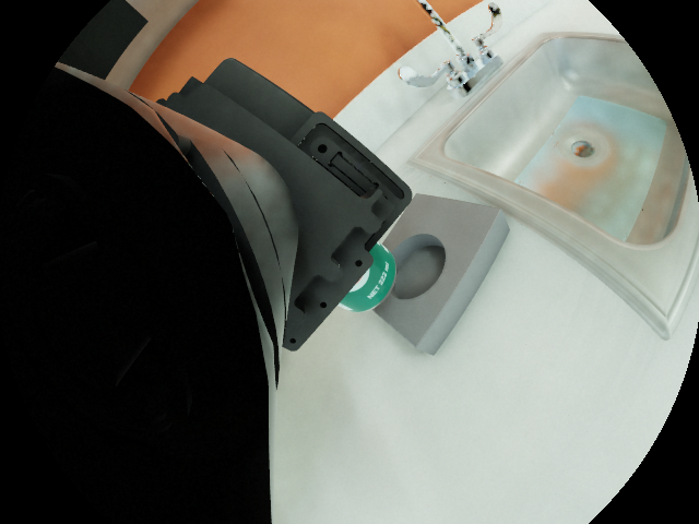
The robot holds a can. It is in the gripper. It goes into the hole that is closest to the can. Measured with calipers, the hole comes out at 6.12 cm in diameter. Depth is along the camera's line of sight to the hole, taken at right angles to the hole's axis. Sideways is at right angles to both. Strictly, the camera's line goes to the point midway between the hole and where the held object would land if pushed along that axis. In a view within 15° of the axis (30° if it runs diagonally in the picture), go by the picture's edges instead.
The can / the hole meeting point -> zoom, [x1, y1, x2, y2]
[290, 190, 470, 370]
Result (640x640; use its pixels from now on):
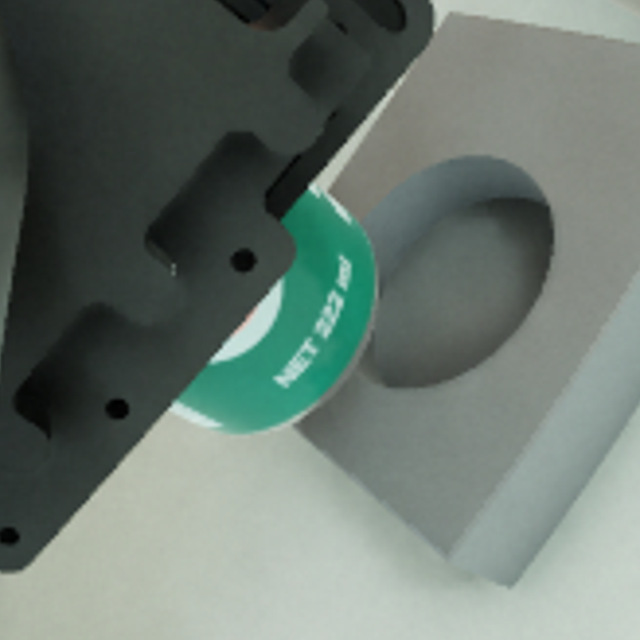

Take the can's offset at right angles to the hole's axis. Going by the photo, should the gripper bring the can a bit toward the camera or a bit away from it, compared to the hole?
A bit toward the camera, 7 mm.

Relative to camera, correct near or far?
Near

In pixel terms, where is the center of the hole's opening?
x=434, y=266

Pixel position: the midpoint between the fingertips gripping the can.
x=80, y=180

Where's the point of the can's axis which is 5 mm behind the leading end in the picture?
x=276, y=319

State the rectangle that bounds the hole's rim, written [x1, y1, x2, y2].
[329, 155, 553, 388]

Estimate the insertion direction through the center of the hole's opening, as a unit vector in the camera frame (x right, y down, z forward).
[0.69, 0.48, 0.55]

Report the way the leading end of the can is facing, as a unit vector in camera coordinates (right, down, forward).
[0.69, 0.47, 0.56]

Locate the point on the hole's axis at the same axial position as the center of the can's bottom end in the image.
x=394, y=230

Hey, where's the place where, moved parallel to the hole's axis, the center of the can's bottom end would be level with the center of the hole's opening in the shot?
x=335, y=358
